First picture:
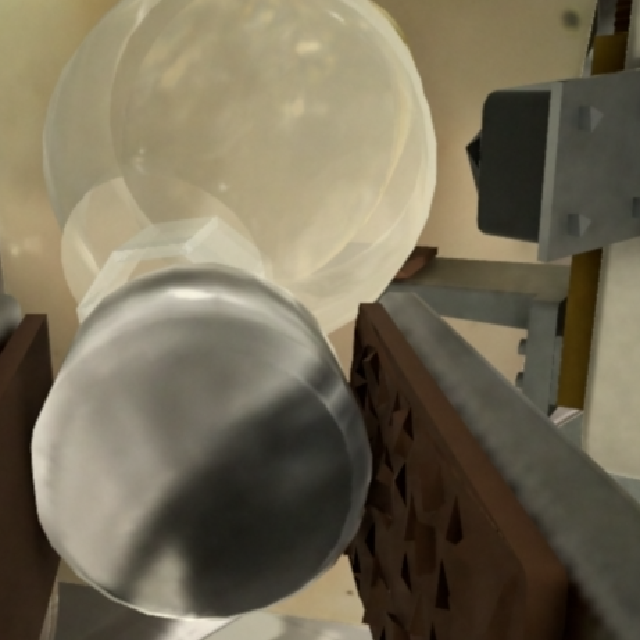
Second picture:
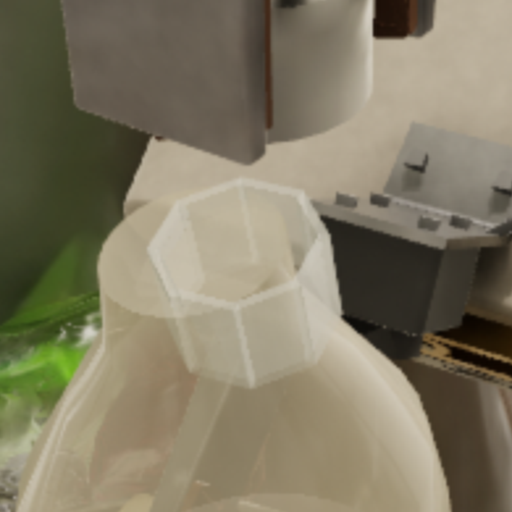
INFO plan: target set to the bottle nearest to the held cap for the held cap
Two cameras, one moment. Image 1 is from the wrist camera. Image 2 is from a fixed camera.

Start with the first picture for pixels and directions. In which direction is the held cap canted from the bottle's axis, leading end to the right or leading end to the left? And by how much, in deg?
14° left
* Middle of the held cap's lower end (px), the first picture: (201, 404)
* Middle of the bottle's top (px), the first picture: (167, 337)
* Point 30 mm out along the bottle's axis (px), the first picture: (83, 436)
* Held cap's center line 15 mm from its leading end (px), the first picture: (201, 467)
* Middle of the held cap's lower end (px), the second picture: (255, 85)
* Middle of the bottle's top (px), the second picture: (237, 240)
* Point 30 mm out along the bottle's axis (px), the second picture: (201, 70)
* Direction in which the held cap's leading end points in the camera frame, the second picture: [0.04, 0.82, 0.58]
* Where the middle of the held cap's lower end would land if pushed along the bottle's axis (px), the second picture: (275, 195)
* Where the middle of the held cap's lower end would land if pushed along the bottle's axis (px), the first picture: (239, 342)
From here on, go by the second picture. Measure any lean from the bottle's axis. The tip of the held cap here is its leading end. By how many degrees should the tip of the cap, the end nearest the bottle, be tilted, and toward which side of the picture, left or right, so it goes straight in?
8° to the right
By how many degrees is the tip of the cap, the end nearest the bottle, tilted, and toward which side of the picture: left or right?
8° to the left
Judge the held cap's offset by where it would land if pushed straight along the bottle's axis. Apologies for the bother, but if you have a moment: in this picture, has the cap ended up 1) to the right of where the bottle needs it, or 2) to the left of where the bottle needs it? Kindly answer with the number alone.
1
